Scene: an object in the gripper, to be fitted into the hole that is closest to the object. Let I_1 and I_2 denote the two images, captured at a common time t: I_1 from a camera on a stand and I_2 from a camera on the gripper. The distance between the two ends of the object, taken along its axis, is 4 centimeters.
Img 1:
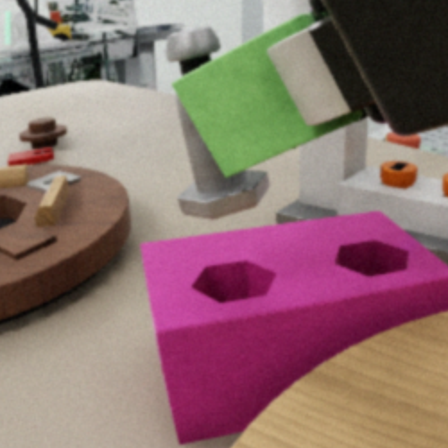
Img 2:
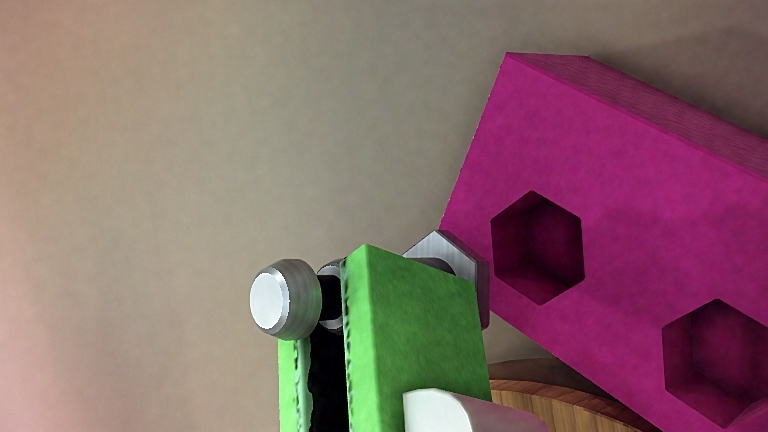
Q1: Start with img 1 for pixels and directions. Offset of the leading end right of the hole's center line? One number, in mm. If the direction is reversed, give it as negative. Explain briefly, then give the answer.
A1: Leading end at (227, 203), hole at (234, 280)
Gap along the axis ≈ 23.4 mm
Pushed straight in, it lands at (233, 291)
Its miss has a component of 2.2 px left
Scale that way ≈ 3.92 px/mm
Offset = 2.2 / 3.92 = 0.6 mm
Answer: -0.6
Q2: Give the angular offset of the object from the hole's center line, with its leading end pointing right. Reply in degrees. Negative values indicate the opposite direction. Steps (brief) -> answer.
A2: Leading end at (227, 203)
30 mm back along its center line: (198, 75)
If it were straight, that would be at (222, 73)
The difference has a component of 25.0 px left
At about 4.58 px/mm, that's 25.0 / 4.58 = 5.5 mm
Its tail end leans asin(5.5 / 30) = 11° that way, so its leading end points right
Answer: 11
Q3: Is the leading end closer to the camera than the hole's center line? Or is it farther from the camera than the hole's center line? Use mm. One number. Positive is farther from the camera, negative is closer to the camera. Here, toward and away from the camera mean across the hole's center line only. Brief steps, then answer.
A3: Img 1: leading end at (227, 203), hole at (234, 280)
Img 2: leading end at (451, 291), hole at (535, 248)
Let g be the gap along the axis, d the offset away from img 1's camera, and s the offset to the right in img 1
s ≈ -0.6 mm
In img 1 it looks 17.8 mm out along the axis: 0.88 g + 0.48 d = 17.8
In img 2 it looks 16.4 mm out along the axis: 0.51 g - 0.72 d - 0.47 s = 16.4
Solving: g = 23.4 mm, d = -5.8 mm
Answer: -5.8
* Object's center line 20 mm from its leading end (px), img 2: (369, 295)
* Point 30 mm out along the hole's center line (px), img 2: (447, 276)
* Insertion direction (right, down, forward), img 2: [0.63, -0.13, 0.76]
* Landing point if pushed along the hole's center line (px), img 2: (518, 268)
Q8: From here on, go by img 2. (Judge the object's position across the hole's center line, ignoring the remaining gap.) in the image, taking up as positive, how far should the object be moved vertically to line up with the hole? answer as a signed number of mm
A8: +2.6 mm
